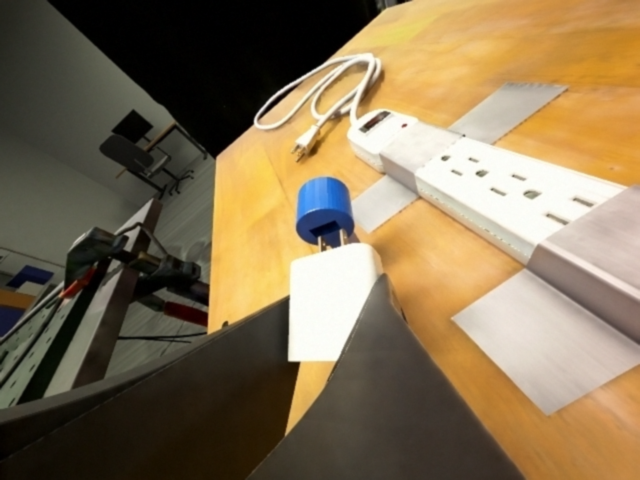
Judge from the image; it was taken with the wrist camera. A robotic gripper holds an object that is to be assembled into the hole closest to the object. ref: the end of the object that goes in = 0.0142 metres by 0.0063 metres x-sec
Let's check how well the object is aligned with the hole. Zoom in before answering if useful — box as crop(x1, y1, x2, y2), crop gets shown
crop(260, 190, 420, 350)
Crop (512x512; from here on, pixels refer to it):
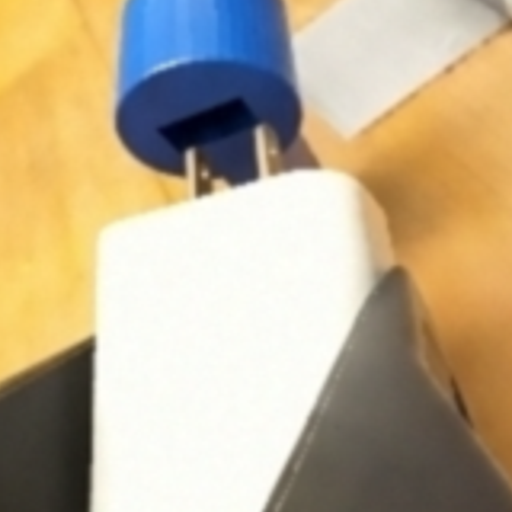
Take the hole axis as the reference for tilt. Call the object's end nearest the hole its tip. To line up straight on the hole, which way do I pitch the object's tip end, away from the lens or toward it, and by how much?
Away from the lens, 9°
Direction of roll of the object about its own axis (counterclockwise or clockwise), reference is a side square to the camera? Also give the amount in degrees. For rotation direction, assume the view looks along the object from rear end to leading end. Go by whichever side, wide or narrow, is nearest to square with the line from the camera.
Counterclockwise, 25°
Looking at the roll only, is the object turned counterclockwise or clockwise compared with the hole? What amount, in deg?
Counterclockwise, 2°
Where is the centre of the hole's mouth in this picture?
(208, 126)
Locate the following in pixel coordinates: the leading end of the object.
(231, 139)
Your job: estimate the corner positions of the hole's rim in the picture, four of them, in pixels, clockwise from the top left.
(156, 128), (240, 96), (261, 124), (179, 153)
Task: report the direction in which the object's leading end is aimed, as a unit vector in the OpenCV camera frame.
[-0.04, -0.88, 0.48]
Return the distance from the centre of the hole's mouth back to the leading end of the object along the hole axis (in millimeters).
3.3 mm
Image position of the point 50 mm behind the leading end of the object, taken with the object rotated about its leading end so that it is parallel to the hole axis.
(253, 464)
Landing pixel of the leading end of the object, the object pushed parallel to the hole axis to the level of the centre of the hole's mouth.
(230, 124)
